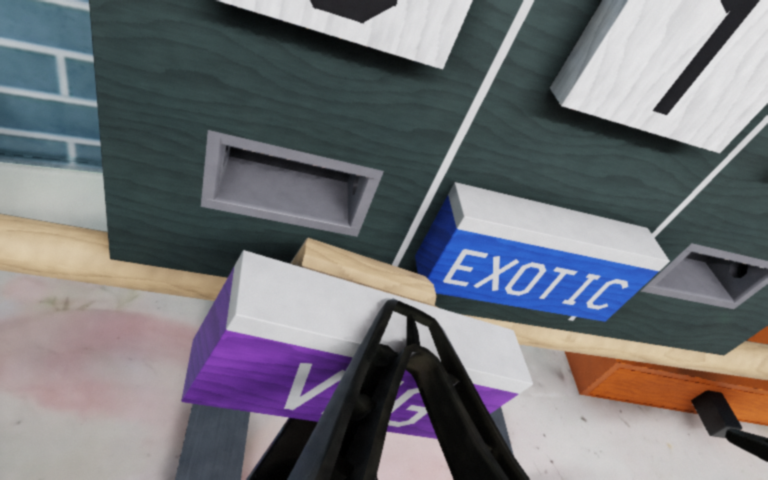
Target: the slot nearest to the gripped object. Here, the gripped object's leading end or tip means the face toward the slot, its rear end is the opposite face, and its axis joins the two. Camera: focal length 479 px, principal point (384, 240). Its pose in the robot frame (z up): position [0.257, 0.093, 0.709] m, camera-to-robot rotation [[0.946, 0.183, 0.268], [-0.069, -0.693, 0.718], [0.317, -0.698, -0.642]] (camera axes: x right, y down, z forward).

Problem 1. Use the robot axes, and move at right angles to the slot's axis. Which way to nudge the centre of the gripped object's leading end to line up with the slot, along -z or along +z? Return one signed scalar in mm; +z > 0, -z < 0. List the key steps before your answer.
Move right ≈ -19.9 mm, along [0.98, 0.00, 0.21]
Move farther from the camera ≈ -8.9 mm, along [0.21, 0.01, -0.98]
z: -19.9 × 0.21 + -8.9 × -0.98 = 4.5 mm
=> +4.5
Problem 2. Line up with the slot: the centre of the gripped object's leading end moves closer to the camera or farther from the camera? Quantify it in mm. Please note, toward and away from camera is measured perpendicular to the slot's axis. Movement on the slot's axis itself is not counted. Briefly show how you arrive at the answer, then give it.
Leading end at (356, 274), slot at (290, 188)
Gap along the axis ≈ 25.7 mm
Pushed straight in, it lands at (354, 213)
Its miss has a component of 21.8 px farther from the camera
Scale that way ≈ 2.47 px/mm
Offset = 21.8 / 2.47 = 8.8 mm
=> Closer, 8.8 mm
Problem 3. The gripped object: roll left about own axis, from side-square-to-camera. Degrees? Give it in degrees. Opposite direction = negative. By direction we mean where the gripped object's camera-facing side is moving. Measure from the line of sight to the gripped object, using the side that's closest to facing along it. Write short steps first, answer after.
Across its leading end, its midline runs from (293, 255) to (412, 291)
Square to the camera, that would run from (288, 281) to (423, 267)
So it's rolled about 33° right
=> -33
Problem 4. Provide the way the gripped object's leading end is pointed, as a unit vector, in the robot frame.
[-0.05, 1.00, 0.00]
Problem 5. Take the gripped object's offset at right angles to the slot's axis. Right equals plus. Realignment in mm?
-19.9 mm
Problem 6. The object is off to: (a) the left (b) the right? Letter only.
b
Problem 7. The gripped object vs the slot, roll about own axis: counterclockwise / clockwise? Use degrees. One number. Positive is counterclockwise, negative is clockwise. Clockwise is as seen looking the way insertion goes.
-13
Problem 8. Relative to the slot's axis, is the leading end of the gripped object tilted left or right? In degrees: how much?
Left, 3°
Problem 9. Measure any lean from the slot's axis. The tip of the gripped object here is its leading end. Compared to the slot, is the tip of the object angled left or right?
Left.
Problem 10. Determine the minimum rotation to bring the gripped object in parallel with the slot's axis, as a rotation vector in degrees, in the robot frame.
[1, 0, -3]
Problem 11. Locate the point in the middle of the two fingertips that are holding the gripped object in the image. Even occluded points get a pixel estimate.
(367, 355)
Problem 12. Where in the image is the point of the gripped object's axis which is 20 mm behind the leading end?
(362, 334)
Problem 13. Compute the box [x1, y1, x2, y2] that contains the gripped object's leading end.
[281, 235, 427, 306]
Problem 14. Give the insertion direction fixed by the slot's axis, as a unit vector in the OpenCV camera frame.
[-0.06, -0.70, 0.71]
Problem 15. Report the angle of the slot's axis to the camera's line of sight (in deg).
39°
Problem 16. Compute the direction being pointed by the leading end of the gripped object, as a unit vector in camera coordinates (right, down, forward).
[-0.12, -0.70, 0.70]
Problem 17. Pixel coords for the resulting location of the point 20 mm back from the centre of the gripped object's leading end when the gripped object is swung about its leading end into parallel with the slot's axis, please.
(358, 334)
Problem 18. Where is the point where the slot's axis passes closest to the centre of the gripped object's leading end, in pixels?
(283, 250)
